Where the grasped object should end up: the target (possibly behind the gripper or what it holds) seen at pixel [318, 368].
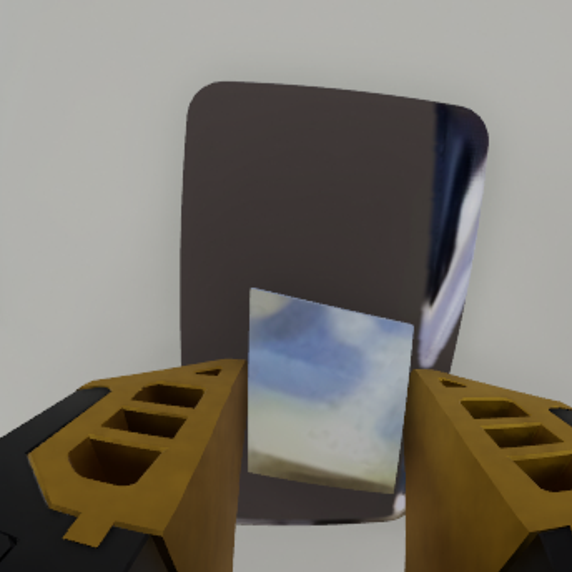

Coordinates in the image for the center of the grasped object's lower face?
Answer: [325, 395]

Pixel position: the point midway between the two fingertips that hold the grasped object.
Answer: [329, 380]

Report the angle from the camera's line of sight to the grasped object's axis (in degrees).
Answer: 16.6°

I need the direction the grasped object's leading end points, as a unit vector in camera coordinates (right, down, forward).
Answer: [0.00, 0.03, 1.00]

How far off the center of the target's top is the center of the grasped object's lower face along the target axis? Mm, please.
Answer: 11.3 mm

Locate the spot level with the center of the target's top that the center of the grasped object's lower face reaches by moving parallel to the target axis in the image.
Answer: [322, 369]

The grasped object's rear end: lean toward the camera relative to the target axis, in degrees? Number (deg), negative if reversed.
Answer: +18.7

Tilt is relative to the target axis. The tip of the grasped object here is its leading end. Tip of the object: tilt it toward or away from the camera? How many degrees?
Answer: Toward, 18.7°
